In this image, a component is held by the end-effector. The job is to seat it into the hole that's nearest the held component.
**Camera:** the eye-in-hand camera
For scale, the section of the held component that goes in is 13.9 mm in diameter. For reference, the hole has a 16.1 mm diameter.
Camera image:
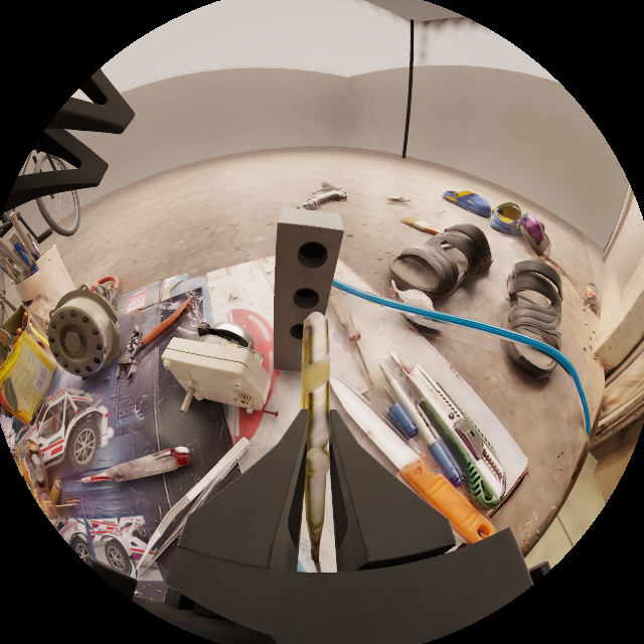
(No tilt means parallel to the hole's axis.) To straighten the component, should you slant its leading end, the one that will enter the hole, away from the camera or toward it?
away

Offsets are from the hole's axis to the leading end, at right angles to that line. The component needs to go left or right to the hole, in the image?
Left

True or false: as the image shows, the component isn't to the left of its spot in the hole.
True
